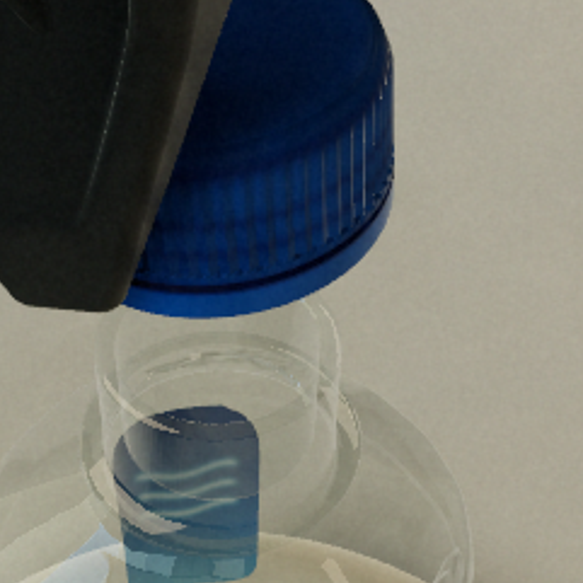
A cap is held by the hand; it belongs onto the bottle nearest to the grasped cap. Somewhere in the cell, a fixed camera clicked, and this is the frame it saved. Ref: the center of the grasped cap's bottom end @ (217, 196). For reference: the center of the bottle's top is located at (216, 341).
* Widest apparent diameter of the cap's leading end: 348 px
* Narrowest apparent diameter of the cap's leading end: 225 px
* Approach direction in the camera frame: [0.05, 0.63, 0.77]
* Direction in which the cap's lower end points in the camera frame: [0.12, 0.66, 0.75]
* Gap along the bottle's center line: 0.0230 m
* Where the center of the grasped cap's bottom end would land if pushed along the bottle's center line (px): (220, 361)
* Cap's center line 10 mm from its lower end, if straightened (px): (215, 109)
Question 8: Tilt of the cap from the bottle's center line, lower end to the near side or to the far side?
Near side
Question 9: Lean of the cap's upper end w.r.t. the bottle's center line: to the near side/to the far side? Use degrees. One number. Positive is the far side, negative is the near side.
2
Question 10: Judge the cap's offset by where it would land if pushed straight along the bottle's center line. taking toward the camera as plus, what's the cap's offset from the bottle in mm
+2.8 mm
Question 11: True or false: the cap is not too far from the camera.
True
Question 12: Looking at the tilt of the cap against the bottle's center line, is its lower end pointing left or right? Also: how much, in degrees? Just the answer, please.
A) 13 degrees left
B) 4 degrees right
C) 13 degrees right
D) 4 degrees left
B
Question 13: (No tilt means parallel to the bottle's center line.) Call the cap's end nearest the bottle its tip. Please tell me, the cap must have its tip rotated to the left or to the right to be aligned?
To the left.
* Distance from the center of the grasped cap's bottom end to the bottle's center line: 0.0028 m
